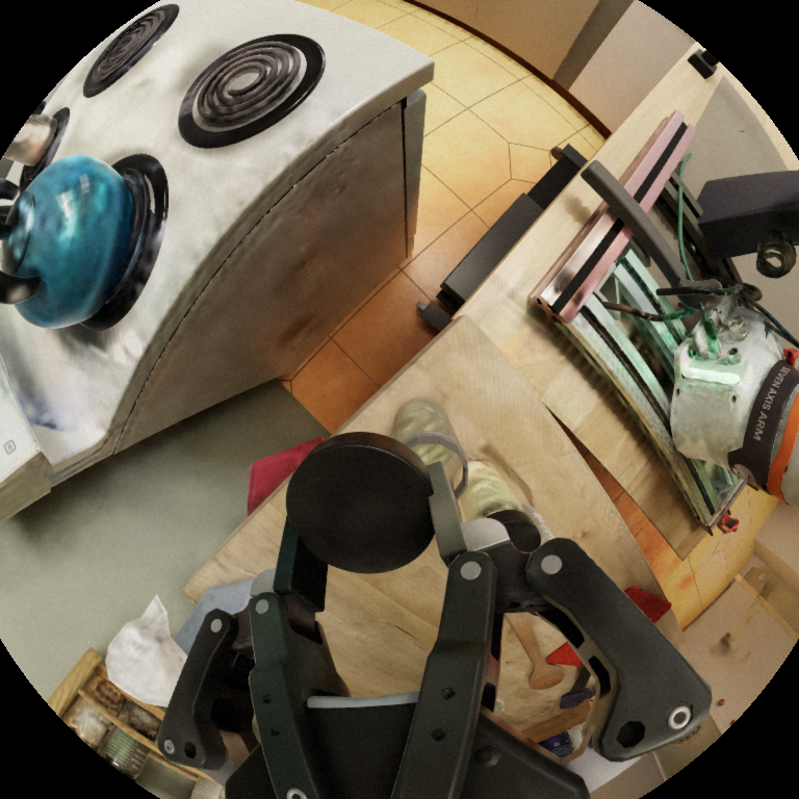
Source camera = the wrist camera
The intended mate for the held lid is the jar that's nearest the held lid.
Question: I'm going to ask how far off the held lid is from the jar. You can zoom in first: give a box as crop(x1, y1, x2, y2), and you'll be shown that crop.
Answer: crop(220, 300, 520, 600)
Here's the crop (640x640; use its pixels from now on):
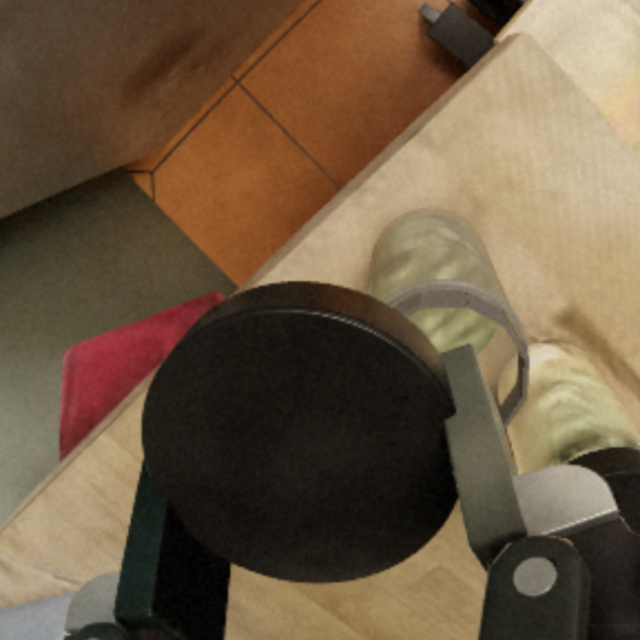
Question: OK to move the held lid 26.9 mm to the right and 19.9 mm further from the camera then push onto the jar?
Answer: Yes. It's already straight, so go ahead.
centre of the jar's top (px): (444, 382)
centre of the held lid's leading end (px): (308, 424)
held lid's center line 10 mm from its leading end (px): (300, 455)
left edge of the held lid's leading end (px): (165, 411)
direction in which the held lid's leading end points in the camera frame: [0.04, -0.20, 0.98]
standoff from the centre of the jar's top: 56.5 mm
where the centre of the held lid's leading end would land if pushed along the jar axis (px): (338, 305)
